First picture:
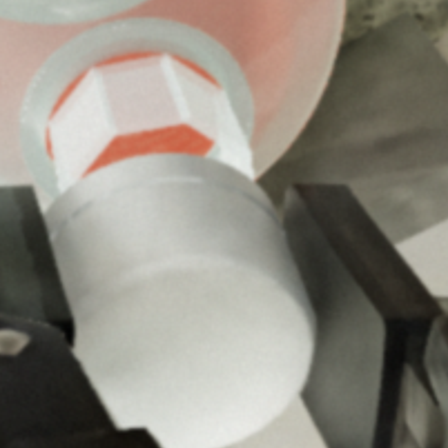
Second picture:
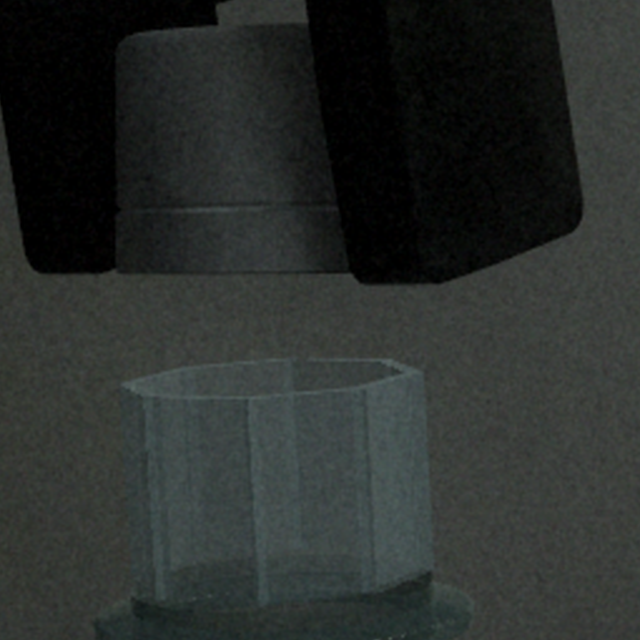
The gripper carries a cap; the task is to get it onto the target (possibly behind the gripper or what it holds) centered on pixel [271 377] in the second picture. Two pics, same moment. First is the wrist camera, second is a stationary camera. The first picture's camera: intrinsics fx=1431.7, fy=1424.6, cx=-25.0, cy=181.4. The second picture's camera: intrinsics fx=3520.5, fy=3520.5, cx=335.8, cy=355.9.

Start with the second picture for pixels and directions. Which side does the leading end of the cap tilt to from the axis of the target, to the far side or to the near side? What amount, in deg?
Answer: 5° to the near side
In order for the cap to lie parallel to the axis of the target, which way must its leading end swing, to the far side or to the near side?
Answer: Far side
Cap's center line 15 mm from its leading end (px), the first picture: (176, 338)
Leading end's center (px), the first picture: (153, 255)
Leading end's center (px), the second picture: (300, 272)
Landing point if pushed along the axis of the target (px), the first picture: (143, 219)
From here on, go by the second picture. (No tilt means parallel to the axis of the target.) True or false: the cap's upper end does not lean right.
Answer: false
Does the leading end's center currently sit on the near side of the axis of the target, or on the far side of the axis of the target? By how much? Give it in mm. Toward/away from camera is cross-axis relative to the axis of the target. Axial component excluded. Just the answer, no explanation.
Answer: 0.5 mm to the far side
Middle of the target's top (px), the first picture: (159, 202)
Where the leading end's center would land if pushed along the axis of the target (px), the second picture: (306, 374)
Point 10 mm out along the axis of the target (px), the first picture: (172, 245)
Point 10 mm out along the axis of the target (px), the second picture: (264, 258)
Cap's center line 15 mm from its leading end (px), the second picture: (298, 93)
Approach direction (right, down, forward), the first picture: [-0.04, -0.50, 0.86]
